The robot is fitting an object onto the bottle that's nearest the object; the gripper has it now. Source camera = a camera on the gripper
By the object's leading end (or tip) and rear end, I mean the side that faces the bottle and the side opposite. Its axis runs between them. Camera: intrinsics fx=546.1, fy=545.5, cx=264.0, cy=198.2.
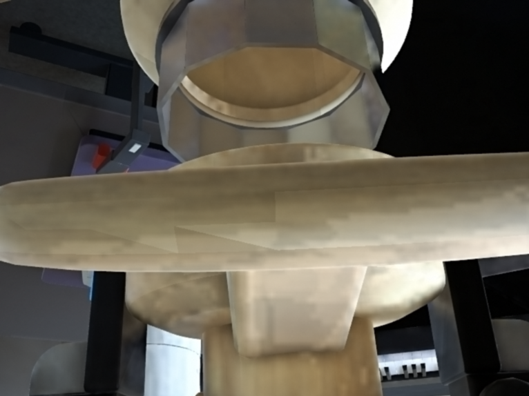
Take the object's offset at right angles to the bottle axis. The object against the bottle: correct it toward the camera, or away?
away
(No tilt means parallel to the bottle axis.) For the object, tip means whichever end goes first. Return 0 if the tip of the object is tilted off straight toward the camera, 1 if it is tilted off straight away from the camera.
0
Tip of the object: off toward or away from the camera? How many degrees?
Toward, 9°
